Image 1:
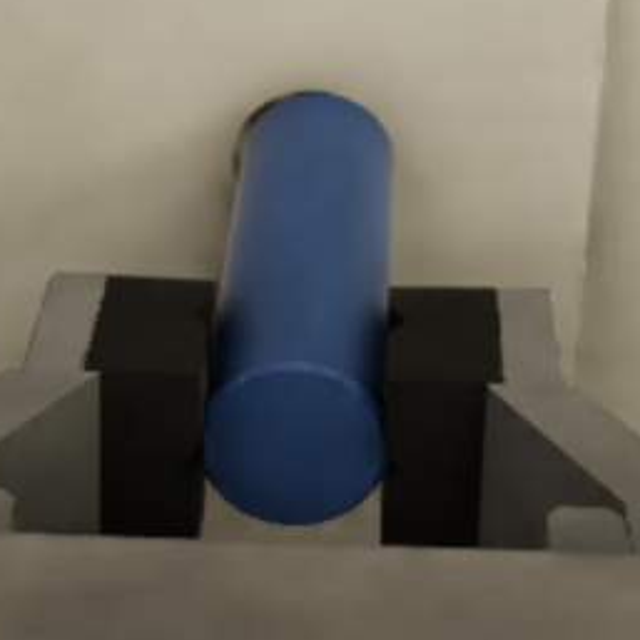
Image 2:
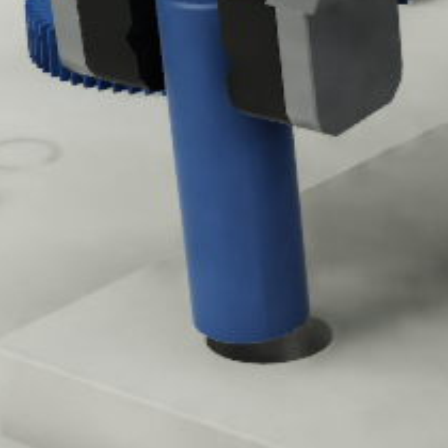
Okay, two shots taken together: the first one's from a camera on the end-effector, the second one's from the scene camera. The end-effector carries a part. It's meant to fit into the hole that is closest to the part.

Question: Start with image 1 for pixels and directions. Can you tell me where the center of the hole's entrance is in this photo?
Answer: x=312, y=162

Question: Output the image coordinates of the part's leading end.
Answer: x=318, y=159

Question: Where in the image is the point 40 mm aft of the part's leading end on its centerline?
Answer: x=299, y=383

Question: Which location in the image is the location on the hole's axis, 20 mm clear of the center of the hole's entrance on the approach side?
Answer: x=303, y=276

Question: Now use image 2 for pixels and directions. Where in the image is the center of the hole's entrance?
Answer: x=269, y=335

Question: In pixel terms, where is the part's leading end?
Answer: x=251, y=317

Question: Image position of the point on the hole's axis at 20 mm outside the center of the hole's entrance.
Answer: x=263, y=199

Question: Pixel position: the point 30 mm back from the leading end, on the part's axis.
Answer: x=229, y=116

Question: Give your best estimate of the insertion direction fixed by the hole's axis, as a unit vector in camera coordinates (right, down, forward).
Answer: [0.06, 0.92, 0.40]

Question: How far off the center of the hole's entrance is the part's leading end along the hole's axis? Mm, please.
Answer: 3.6 mm

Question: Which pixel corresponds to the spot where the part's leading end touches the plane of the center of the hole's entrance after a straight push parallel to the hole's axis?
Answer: x=252, y=340

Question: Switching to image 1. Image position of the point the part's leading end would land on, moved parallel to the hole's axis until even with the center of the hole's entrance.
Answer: x=319, y=141

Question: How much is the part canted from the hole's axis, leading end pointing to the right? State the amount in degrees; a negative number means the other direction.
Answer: 0.5

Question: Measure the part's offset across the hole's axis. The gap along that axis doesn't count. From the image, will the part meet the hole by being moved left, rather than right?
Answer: Yes

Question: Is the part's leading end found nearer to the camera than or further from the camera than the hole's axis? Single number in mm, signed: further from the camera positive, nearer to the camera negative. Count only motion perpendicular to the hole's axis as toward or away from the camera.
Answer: -2.7

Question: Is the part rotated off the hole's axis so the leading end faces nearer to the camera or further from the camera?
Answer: further

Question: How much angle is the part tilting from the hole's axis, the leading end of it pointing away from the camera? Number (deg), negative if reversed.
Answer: 4.9

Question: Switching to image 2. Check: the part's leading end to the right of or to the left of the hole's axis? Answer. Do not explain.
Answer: left

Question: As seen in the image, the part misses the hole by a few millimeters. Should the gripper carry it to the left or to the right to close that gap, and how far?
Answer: To the right, 2.3 mm
